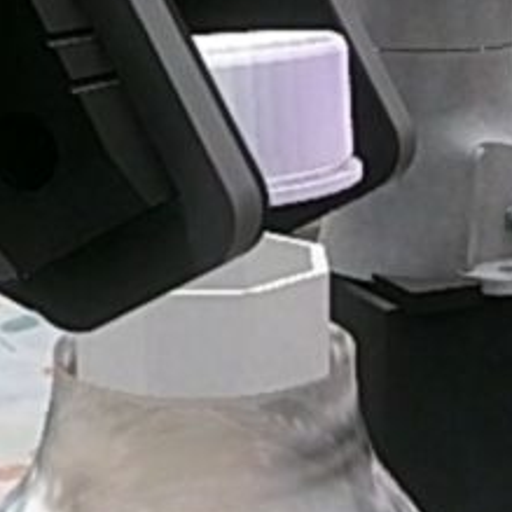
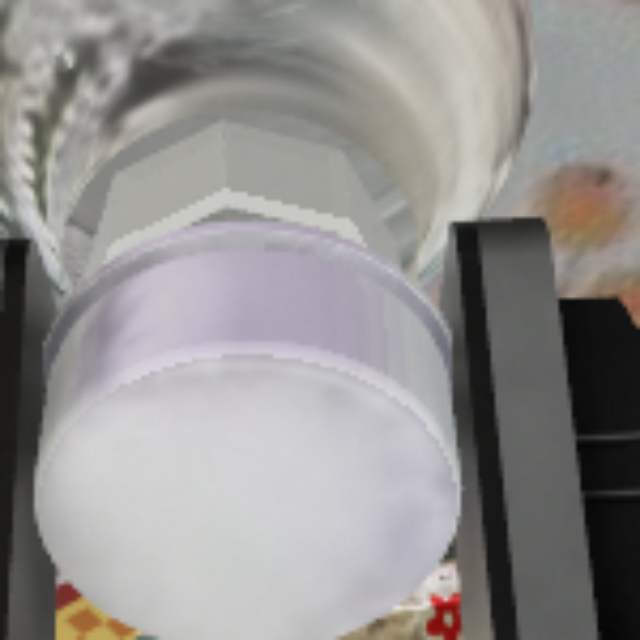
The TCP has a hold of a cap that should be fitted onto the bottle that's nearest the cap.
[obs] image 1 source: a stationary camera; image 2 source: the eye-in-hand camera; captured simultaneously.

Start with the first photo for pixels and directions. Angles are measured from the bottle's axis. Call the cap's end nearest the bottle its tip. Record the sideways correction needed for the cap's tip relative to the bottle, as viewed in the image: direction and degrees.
Left, 3.7°
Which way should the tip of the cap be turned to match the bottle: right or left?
Left
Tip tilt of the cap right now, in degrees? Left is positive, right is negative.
-3.7°
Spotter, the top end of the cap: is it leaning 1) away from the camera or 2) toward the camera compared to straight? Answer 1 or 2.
1
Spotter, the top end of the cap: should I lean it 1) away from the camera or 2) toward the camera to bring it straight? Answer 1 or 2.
2
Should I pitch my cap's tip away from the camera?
Yes.
